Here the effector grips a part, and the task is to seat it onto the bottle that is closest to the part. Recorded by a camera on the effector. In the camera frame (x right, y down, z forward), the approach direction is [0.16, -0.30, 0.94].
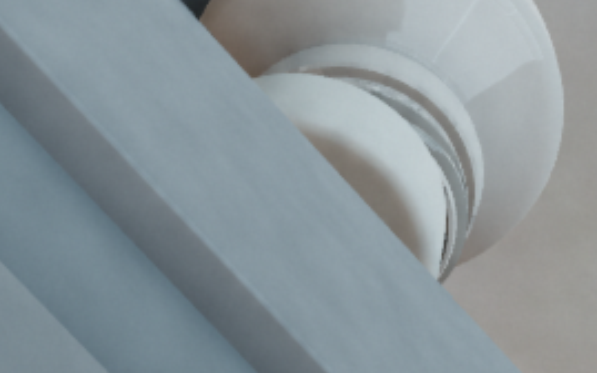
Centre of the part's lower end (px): (303, 205)
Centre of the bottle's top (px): (335, 222)
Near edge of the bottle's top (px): (369, 117)
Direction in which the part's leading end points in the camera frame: [0.18, -0.29, 0.94]
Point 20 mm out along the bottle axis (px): (312, 303)
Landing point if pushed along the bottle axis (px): (307, 194)
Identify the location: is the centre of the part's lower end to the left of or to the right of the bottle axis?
Left
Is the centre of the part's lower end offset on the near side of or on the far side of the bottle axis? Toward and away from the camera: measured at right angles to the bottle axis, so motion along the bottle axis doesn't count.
Near side
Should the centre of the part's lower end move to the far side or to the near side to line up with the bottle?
Far side
